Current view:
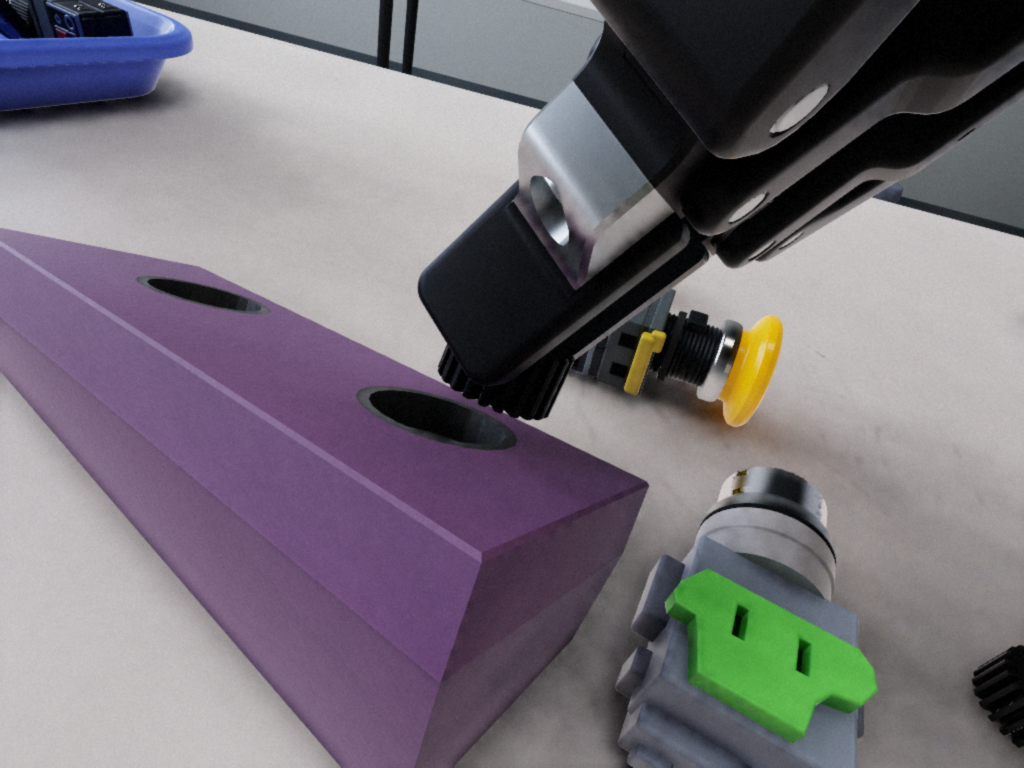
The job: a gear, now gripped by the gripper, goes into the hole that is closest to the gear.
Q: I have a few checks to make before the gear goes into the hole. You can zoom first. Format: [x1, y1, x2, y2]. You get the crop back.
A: [330, 260, 690, 620]
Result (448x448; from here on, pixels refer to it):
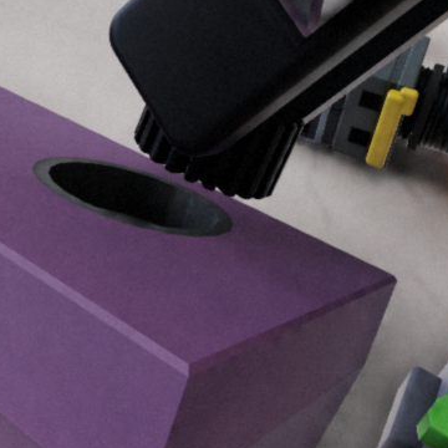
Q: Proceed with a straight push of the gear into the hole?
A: No. Tilt the gear's tail end 5° left and 5° to the far side, pivoting on its leading end. Shift the gear 7.9 mm left and 3.0 mm to the near side. Then guide it straight in.
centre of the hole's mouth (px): (135, 193)
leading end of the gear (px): (203, 164)
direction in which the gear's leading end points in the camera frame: [-0.39, 0.89, 0.25]
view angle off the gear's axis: 74°
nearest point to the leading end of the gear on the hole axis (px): (148, 151)
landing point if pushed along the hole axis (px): (189, 204)
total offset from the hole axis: 8.5 mm
